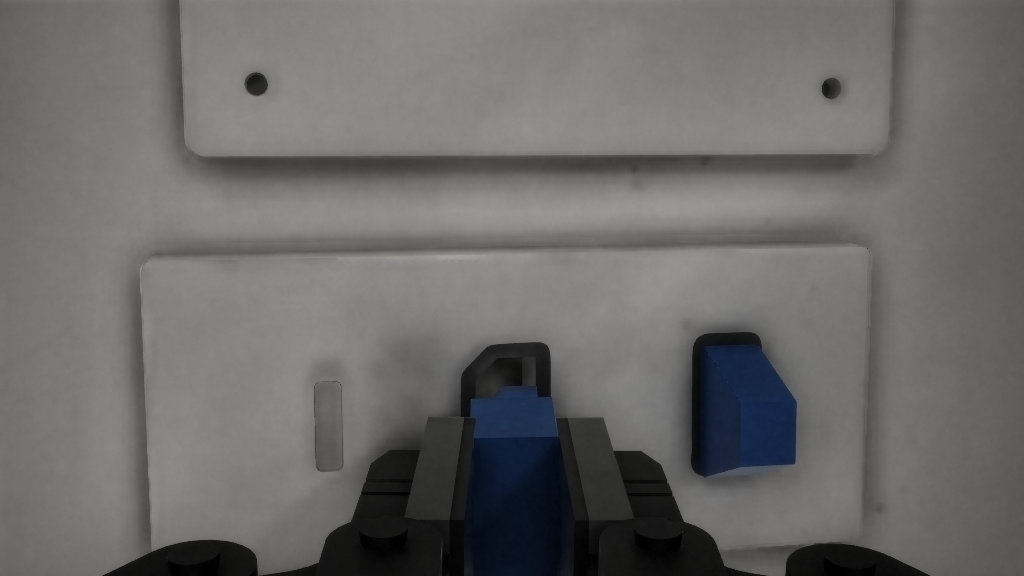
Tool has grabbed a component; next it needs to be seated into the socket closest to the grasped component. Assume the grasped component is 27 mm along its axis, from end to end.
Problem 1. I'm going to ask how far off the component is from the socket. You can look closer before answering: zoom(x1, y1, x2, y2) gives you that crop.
zoom(370, 260, 670, 560)
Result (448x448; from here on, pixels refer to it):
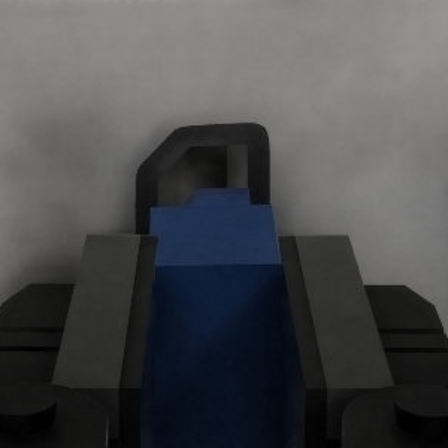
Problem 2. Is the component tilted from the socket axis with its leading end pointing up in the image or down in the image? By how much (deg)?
Up, 6°
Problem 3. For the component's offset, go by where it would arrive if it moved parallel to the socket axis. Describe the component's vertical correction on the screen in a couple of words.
Move it up
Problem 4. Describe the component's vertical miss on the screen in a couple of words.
Too far down
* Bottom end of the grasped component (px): (212, 268)
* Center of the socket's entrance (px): (203, 232)
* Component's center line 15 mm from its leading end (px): (214, 323)
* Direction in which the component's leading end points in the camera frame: [-0.01, -0.22, 0.98]
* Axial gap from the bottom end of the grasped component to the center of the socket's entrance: 1.5 mm
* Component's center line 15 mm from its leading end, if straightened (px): (240, 308)
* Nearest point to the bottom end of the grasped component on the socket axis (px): (205, 235)
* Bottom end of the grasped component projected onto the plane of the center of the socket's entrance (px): (209, 265)
